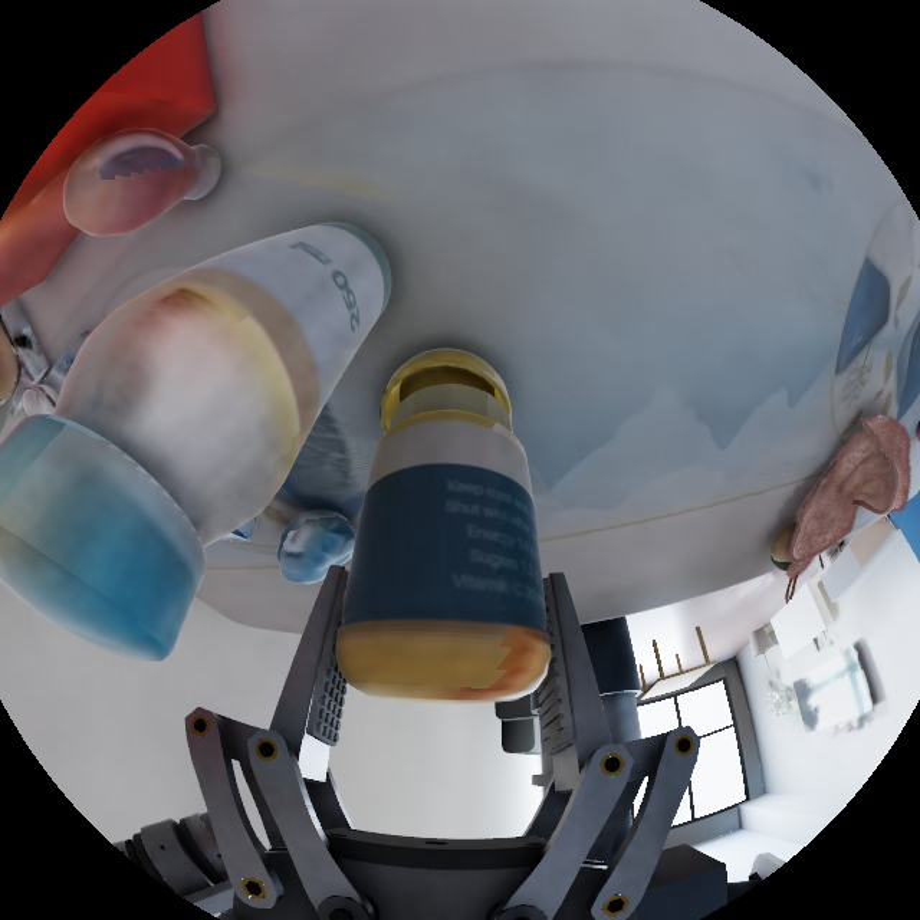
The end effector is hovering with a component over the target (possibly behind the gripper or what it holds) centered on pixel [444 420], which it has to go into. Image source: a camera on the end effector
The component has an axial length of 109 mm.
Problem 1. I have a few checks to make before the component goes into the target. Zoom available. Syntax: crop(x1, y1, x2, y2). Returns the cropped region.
crop(210, 300, 670, 760)
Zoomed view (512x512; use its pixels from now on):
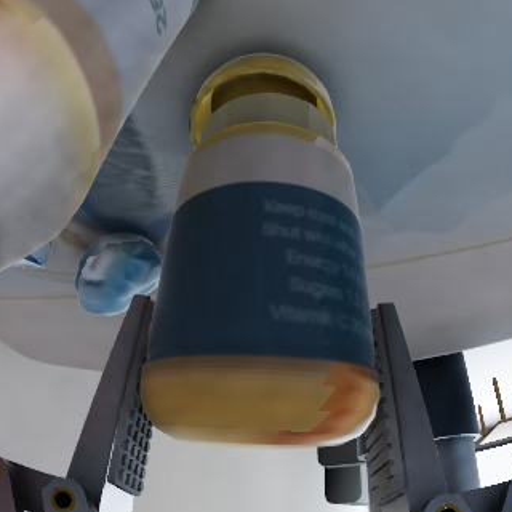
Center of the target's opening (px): [261, 133]
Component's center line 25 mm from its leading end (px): [266, 194]
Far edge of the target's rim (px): [258, 184]
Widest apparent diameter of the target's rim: 134 px
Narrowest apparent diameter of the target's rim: 110 px
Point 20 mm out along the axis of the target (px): [259, 164]
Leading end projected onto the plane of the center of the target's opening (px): [269, 134]
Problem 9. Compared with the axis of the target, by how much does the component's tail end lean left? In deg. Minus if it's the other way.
-1
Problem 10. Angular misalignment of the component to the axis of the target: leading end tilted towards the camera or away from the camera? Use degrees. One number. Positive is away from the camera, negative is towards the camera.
-8
